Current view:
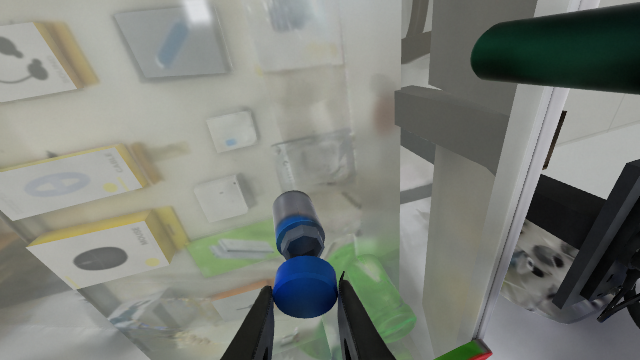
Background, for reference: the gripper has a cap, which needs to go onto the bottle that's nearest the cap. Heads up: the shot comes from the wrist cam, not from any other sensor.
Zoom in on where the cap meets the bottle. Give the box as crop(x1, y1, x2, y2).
crop(260, 210, 360, 310)
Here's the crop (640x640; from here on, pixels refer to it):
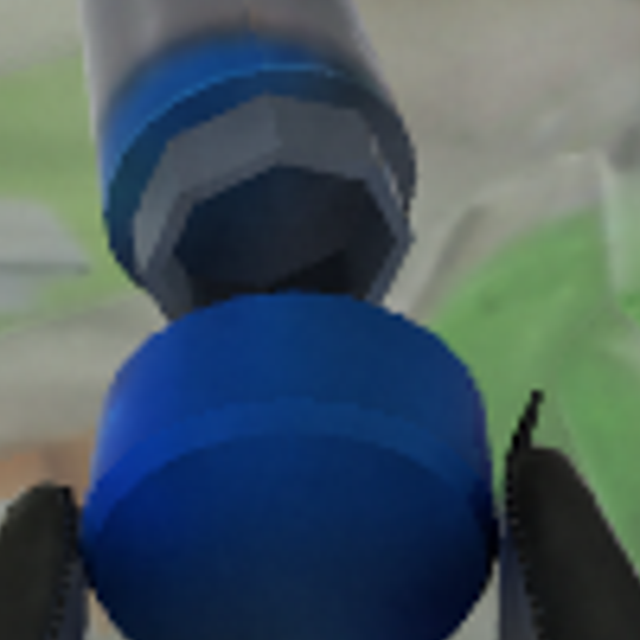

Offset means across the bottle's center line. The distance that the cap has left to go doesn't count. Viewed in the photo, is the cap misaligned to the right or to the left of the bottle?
Left

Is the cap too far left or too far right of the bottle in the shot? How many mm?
Left, 2.1 mm

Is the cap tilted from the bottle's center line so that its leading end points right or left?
Right

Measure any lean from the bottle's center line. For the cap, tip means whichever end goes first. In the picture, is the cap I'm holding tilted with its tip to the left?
No

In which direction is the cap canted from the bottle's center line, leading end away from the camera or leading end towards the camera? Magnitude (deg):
2.4 degrees away
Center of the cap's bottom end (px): x=293, y=437
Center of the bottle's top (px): x=280, y=259
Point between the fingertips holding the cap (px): x=296, y=526
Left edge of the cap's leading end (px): x=102, y=463
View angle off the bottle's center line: 44.7 degrees
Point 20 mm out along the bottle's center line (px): x=338, y=482
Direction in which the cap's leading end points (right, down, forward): [-0.04, -0.45, 0.89]
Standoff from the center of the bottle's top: 14.6 mm
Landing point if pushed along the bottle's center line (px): x=256, y=280
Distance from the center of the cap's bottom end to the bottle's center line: 2.5 mm
